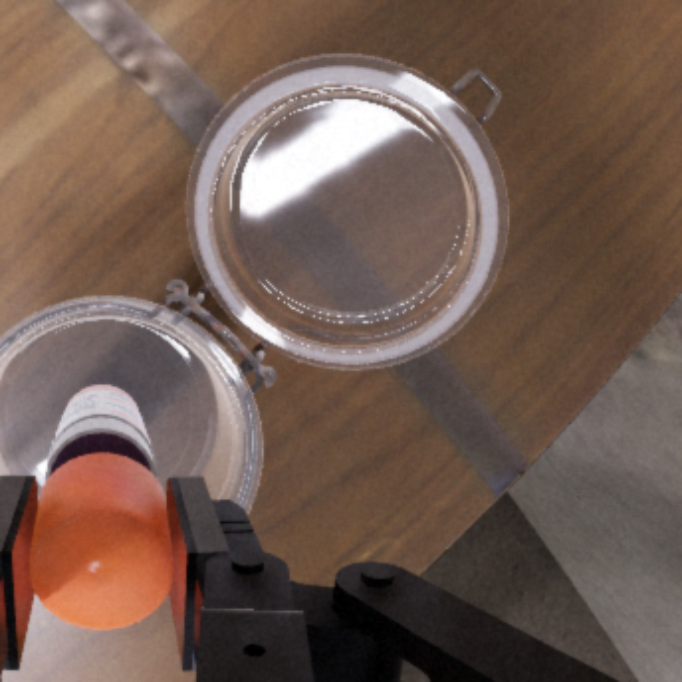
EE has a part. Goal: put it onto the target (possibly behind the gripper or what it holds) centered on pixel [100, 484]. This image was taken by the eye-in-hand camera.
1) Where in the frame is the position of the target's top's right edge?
[158, 484]

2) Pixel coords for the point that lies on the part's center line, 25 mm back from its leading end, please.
[101, 574]

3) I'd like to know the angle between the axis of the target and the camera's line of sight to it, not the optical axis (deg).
13°

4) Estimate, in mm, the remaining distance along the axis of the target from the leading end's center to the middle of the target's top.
Can't tell exactly from nearly end-on: probably 0 to 16 mm. A side view would help.

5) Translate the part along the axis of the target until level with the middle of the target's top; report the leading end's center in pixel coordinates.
[102, 501]

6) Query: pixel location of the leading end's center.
[102, 512]

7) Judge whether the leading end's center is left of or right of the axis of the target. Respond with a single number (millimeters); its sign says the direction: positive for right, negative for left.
0.4

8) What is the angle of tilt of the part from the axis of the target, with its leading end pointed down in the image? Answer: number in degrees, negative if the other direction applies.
-13

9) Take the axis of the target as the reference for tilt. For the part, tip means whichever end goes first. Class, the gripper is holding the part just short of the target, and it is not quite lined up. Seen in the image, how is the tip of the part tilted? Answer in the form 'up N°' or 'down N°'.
up 13°

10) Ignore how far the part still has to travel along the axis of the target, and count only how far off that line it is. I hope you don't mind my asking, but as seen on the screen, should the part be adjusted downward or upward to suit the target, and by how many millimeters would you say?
Upward, 3.9 mm

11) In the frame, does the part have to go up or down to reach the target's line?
It has to go up in the frame.

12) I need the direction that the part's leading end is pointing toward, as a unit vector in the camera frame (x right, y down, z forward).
[-0.04, -0.26, 0.97]

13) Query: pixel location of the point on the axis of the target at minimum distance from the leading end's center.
[100, 493]
